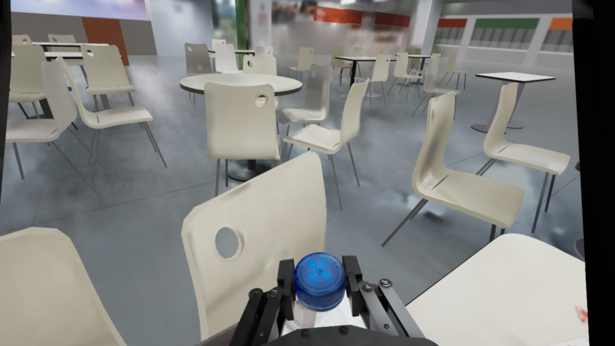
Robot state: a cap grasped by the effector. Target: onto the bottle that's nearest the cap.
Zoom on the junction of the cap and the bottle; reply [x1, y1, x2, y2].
[250, 236, 360, 346]
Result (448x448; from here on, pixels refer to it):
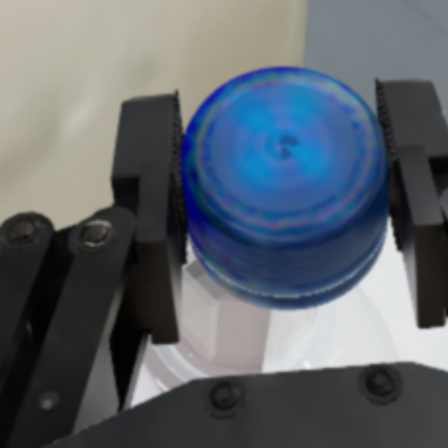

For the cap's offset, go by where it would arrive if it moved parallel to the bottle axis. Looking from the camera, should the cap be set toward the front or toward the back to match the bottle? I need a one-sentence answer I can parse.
It should be set toward the back.

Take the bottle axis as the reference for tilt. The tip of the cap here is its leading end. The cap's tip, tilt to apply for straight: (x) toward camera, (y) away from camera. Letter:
x

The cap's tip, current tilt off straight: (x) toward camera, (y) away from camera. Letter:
y

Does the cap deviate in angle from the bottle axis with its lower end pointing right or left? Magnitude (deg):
Right, 6°

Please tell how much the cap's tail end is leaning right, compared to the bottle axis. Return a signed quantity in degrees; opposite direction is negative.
-6

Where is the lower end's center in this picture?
[286, 213]

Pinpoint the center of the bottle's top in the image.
[245, 240]

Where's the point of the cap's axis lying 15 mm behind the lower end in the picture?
[283, 153]

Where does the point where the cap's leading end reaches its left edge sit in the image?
[187, 206]

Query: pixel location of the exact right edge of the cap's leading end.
[388, 220]

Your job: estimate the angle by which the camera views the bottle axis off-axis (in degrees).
38°

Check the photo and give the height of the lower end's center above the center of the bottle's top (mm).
10.6 mm

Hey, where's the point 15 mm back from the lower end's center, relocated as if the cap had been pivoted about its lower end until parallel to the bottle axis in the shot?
[294, 144]

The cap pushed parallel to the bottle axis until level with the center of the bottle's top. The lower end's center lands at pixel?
[281, 259]

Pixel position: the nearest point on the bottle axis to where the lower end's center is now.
[249, 195]
